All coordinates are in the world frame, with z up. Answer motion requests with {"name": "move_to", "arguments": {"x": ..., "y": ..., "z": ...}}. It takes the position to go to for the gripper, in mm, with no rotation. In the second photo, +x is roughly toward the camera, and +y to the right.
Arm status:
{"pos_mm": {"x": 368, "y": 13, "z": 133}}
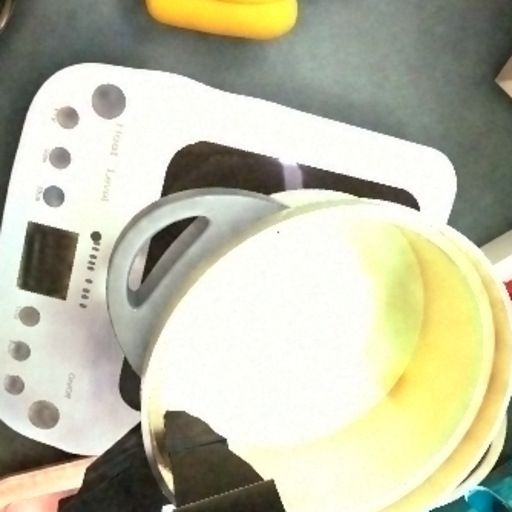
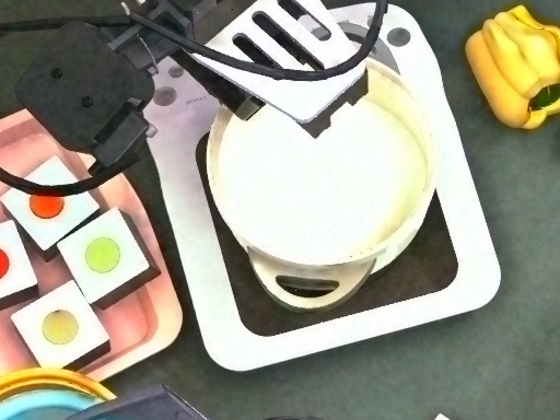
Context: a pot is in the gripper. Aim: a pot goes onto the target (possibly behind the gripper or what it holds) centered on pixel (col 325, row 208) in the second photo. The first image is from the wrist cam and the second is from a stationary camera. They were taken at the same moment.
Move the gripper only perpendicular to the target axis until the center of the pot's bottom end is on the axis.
{"name": "move_to", "arguments": {"x": 369, "y": 13, "z": 133}}
